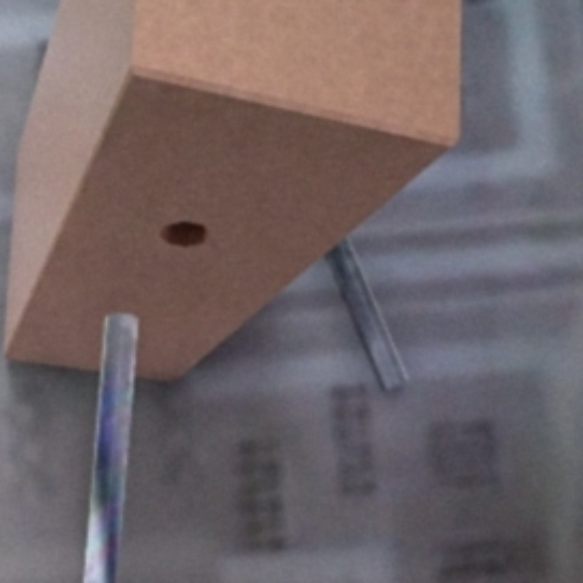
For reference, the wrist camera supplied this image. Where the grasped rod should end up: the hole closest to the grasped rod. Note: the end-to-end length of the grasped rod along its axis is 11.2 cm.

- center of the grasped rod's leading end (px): (121, 318)
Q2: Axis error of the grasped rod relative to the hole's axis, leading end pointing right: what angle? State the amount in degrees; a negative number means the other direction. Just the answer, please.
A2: 1
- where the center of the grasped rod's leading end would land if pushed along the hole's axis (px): (125, 251)
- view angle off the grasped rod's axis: 73 degrees
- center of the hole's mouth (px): (185, 234)
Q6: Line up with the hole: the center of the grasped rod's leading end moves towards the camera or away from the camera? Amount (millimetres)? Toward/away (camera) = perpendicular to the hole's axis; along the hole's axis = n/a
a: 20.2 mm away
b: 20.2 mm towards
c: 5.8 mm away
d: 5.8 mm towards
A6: d
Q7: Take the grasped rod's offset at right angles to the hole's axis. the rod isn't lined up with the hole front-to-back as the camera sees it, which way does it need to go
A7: forward, toward the camera
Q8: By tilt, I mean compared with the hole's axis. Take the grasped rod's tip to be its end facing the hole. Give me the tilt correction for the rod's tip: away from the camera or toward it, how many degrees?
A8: Away from the camera, 5°
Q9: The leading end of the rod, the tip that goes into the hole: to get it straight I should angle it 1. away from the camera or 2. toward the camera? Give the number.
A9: 1
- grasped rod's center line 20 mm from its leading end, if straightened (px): (114, 452)
